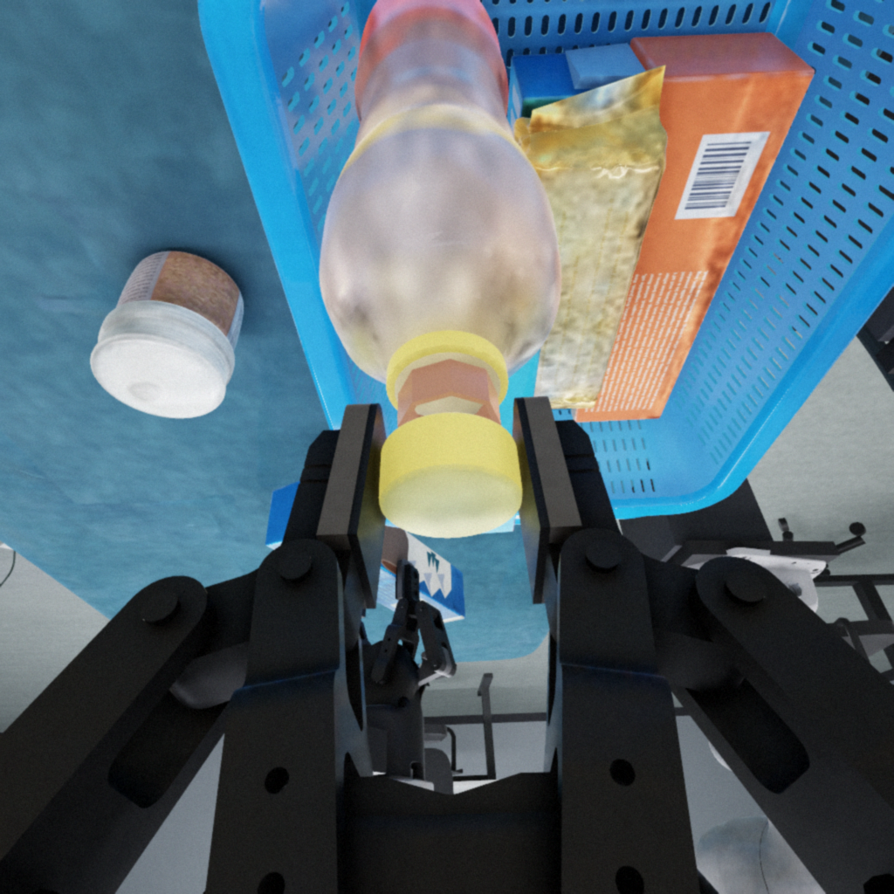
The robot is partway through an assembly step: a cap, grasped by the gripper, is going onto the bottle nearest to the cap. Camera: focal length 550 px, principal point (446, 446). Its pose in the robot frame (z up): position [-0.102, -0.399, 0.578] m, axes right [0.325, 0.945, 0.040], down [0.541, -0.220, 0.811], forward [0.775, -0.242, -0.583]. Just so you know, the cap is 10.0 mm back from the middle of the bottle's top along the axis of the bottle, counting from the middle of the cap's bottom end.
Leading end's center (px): (448, 452)
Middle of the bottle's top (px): (449, 426)
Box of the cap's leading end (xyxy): [381, 409, 516, 488]
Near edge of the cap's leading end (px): (446, 409)
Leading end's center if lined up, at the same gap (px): (451, 461)
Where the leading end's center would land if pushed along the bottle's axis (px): (447, 416)
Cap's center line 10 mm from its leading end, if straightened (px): (450, 492)
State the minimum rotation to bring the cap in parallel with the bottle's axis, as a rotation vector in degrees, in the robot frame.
[0, 0, 0]
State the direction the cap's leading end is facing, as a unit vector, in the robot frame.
[0.01, 0.00, -1.00]
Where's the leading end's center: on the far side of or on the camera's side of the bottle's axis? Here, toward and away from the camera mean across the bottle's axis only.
Camera's side
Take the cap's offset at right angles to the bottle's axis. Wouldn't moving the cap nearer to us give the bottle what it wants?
No
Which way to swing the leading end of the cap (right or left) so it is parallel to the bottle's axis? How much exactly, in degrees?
0°
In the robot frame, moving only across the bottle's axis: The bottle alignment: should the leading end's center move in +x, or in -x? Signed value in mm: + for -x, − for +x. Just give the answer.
-3.6
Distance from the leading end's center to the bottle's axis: 3.6 mm
